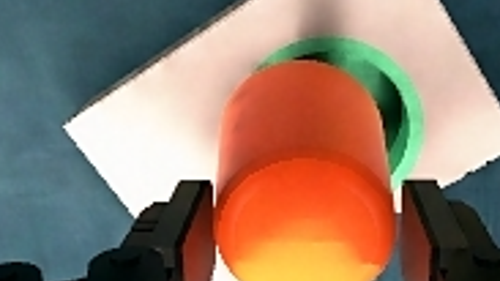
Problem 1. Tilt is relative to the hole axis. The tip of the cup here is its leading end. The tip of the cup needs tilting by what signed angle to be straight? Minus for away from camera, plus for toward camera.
-5°
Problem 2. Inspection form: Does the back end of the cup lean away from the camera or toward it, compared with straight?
The back end leans 5° away from the camera.
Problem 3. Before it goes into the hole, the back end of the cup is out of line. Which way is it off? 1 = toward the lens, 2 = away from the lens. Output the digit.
2
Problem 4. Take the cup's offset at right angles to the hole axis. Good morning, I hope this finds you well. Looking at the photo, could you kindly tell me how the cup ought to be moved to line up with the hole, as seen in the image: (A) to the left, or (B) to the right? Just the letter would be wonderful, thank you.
B
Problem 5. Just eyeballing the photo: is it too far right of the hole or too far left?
It's too far left.
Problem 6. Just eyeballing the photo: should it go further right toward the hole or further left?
It should go further right.
